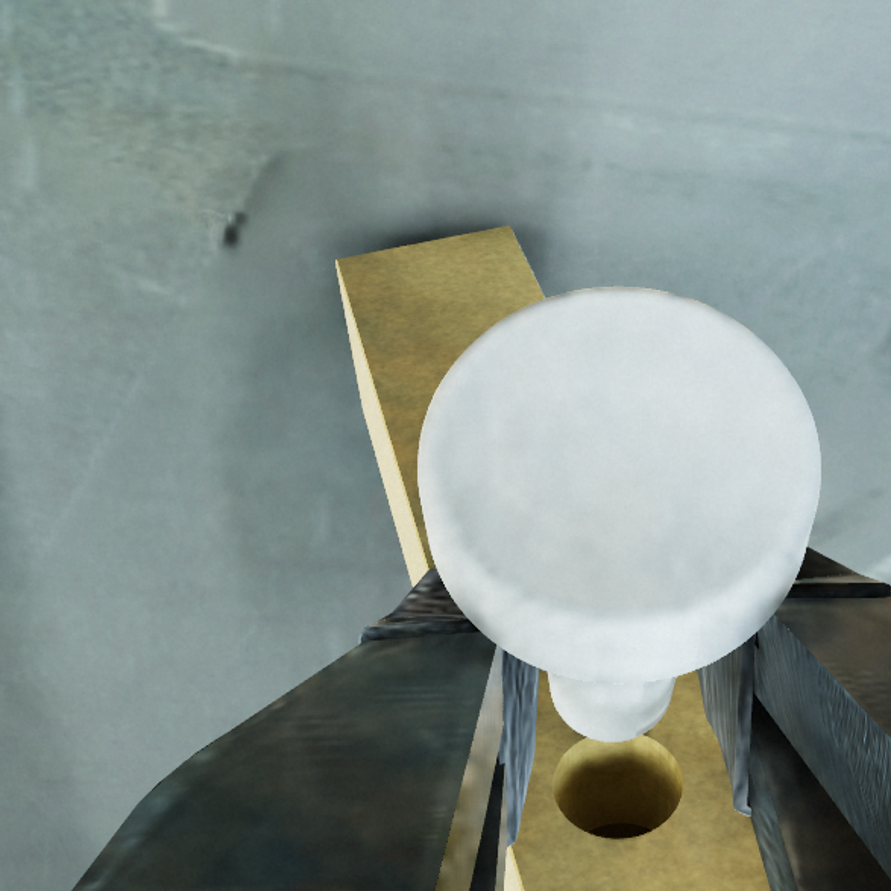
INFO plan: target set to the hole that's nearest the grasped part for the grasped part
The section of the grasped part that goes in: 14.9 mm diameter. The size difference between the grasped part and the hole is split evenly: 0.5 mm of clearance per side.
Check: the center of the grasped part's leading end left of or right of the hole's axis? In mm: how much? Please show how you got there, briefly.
Leading end at (611, 683), hole at (617, 783)
Gap along the axis ≈ 19.3 mm
Pushed straight in, it lands at (615, 785)
Its miss has a component of 2.0 px left
Scale that way ≈ 8.2 px/mm
Offset = 2.0 / 8.2 = 0.2 mm
So: left, 0.2 mm

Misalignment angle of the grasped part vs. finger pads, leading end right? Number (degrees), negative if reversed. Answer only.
2

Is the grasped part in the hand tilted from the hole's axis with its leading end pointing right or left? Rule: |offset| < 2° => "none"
none

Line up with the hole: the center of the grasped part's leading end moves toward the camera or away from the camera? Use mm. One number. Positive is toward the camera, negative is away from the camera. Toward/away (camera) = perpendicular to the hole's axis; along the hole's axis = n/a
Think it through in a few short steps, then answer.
Leading end at (611, 683), hole at (617, 783)
Gap along the axis ≈ 19.3 mm
Pushed straight in, it lands at (615, 785)
Its miss has a component of 2.6 px toward the camera
Scale that way ≈ 6.8 px/mm
Offset = 2.6 / 6.8 = 0.4 mm
So: -0.4

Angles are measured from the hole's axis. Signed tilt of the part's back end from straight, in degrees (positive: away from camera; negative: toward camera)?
-21°

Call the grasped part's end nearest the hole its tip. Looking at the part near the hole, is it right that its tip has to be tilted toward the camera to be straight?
Yes

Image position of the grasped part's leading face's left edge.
(549, 685)

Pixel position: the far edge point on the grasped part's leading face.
(609, 625)

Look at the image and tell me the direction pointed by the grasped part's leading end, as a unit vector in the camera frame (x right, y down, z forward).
[0.03, 0.47, 0.88]

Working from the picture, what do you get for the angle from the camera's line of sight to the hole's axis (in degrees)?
36°

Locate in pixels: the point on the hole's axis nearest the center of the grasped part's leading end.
(613, 680)

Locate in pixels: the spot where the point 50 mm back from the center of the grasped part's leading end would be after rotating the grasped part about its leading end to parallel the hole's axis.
(595, 322)
